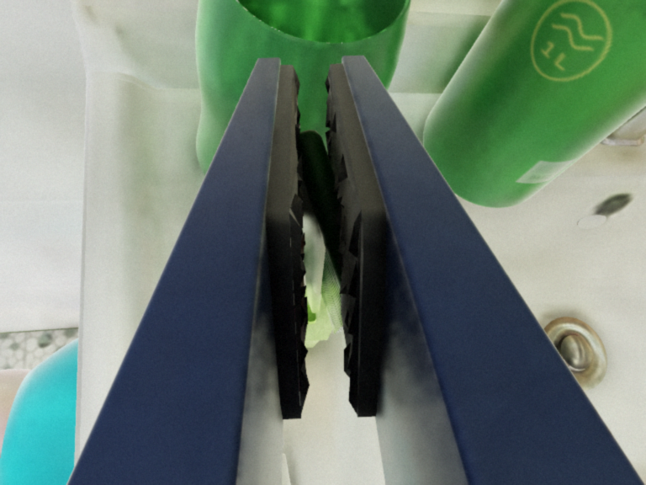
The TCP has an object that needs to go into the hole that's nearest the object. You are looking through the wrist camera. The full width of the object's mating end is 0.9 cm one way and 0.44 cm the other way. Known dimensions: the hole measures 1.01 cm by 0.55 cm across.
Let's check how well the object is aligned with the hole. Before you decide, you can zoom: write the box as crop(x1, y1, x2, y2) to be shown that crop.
crop(250, 250, 350, 350)
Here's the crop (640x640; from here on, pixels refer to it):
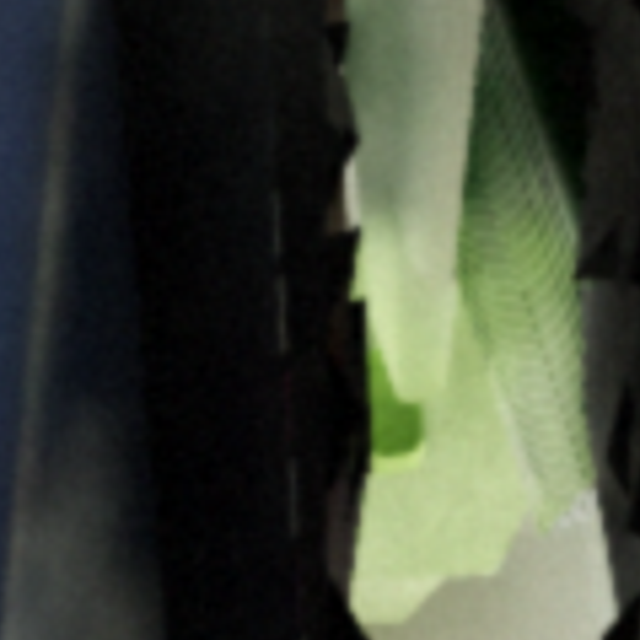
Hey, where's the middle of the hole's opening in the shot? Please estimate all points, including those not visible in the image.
[388, 410]
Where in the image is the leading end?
[408, 348]
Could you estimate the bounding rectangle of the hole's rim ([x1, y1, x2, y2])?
[352, 347, 423, 474]
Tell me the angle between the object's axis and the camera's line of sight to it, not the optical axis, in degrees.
5°
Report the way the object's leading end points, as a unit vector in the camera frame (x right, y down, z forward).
[-0.02, 0.21, 0.98]
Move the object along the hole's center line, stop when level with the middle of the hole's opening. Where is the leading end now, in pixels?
[408, 347]
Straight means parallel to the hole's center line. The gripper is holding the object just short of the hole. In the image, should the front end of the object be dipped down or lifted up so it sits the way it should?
up
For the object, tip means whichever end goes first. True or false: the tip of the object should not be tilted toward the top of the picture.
False
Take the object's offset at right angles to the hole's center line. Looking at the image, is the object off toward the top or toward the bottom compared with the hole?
It's off toward the top of the image.
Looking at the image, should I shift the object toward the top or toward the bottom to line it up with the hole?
Shift it toward the bottom of the image.
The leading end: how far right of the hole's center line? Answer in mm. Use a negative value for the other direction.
2
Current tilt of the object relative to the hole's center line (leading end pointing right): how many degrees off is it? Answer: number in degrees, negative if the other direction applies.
0
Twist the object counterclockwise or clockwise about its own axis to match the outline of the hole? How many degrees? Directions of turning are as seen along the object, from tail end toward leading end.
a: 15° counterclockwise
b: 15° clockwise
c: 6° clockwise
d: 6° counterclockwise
b
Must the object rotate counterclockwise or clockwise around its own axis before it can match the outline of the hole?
clockwise
